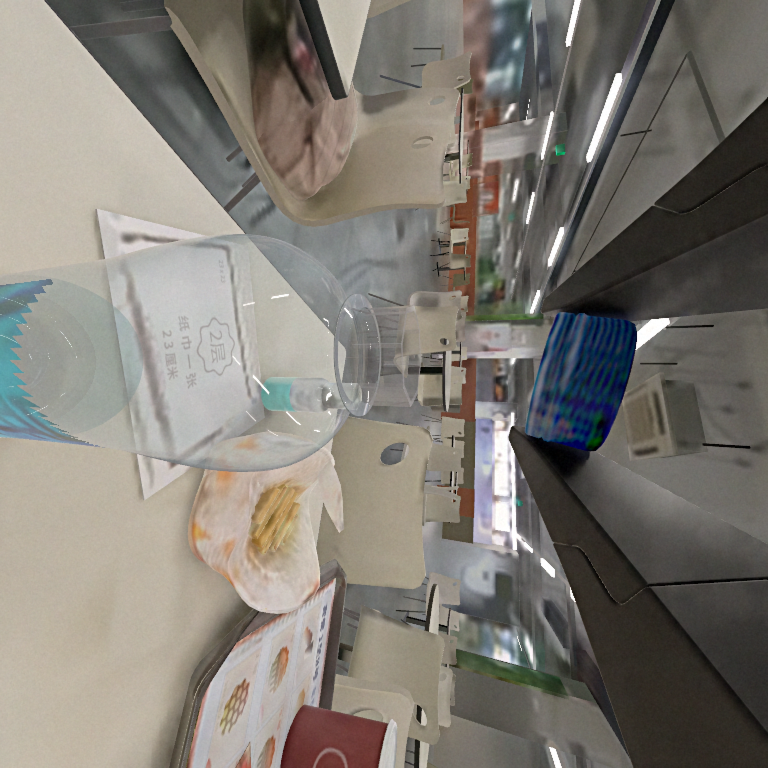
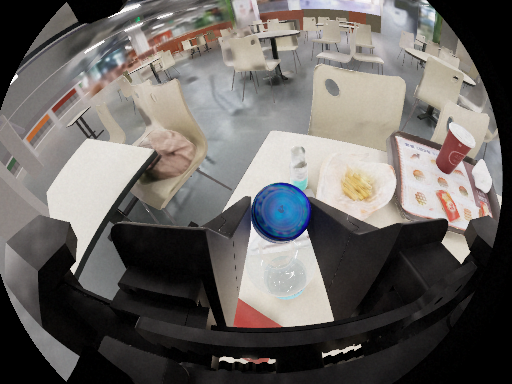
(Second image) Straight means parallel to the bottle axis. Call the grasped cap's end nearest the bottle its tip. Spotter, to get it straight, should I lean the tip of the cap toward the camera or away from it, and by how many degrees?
Toward the camera, 17°
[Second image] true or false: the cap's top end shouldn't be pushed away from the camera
false
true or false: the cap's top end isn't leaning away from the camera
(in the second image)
true
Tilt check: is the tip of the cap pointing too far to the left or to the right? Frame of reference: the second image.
left
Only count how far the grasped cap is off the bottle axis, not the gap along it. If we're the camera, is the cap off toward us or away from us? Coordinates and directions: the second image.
away from us
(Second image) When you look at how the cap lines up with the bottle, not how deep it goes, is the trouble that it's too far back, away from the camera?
Yes
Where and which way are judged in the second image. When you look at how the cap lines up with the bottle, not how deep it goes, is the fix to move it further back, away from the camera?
No
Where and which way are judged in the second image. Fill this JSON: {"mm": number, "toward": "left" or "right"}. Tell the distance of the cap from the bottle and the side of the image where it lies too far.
{"mm": 6, "toward": "right"}
